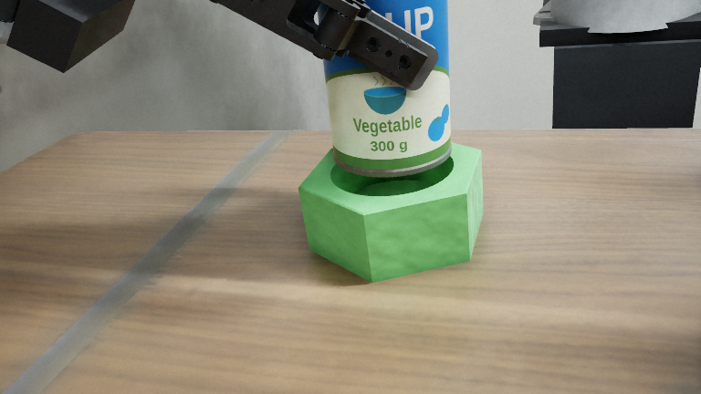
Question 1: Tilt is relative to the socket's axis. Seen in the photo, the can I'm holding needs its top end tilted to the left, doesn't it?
Yes
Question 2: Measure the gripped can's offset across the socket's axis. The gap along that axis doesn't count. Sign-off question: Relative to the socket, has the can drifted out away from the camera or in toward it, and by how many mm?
Out away from the camera, 13 mm
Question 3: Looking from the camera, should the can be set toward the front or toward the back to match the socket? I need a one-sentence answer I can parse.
It should be set toward the front.
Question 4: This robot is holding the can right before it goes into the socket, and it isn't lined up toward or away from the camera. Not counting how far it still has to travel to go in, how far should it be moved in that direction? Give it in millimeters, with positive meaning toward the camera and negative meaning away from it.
+13 mm
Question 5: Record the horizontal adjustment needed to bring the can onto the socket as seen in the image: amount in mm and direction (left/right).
1 mm left
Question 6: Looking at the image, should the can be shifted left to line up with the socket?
Yes
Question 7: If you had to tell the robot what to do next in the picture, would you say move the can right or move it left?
I'd say move it left.
